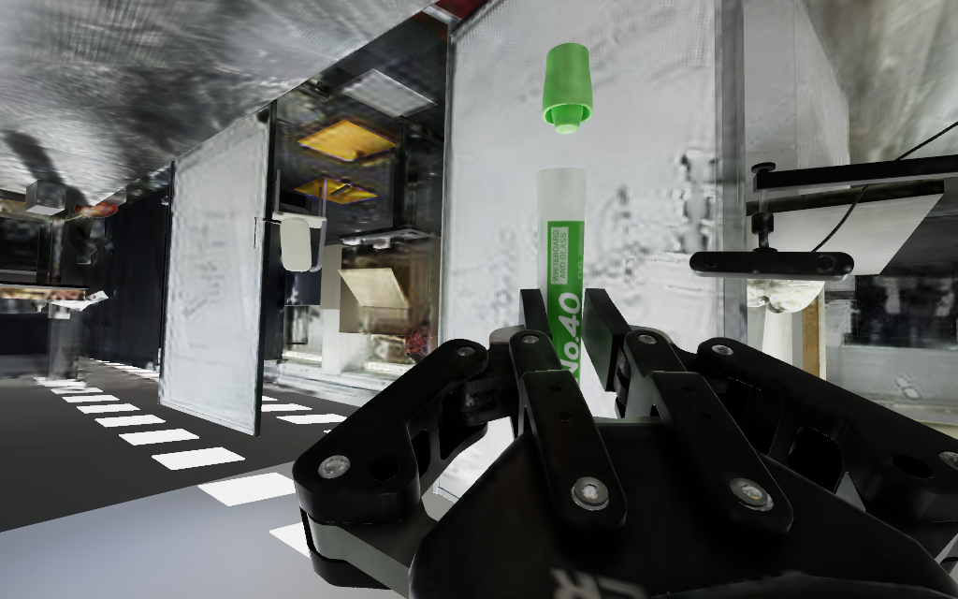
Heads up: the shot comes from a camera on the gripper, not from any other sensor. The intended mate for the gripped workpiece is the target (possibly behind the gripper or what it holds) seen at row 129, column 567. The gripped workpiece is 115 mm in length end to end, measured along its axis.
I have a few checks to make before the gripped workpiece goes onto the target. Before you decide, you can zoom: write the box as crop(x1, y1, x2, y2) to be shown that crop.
crop(490, 100, 650, 260)
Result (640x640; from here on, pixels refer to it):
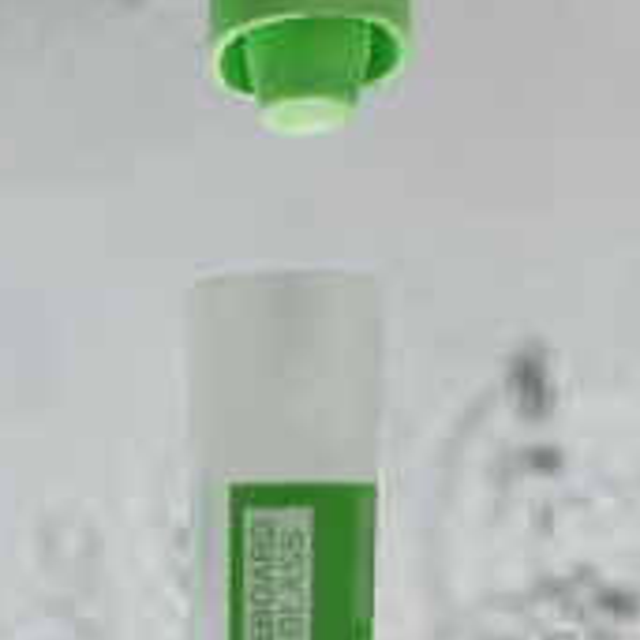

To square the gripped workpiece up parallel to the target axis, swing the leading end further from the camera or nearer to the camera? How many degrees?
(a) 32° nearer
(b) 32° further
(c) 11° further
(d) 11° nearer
c

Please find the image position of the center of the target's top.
[307, 117]

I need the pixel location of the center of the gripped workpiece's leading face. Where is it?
[285, 284]

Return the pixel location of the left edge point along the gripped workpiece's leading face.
[184, 288]

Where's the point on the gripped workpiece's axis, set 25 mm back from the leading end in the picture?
[281, 559]

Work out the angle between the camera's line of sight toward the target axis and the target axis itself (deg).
66°

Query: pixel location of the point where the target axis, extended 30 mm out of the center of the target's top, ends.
[303, 438]

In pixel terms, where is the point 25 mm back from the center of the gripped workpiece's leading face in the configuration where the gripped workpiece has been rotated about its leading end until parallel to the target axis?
[282, 554]

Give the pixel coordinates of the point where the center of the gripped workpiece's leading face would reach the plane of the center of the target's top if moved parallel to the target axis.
[287, 118]

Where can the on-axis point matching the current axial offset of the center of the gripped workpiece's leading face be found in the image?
[305, 284]
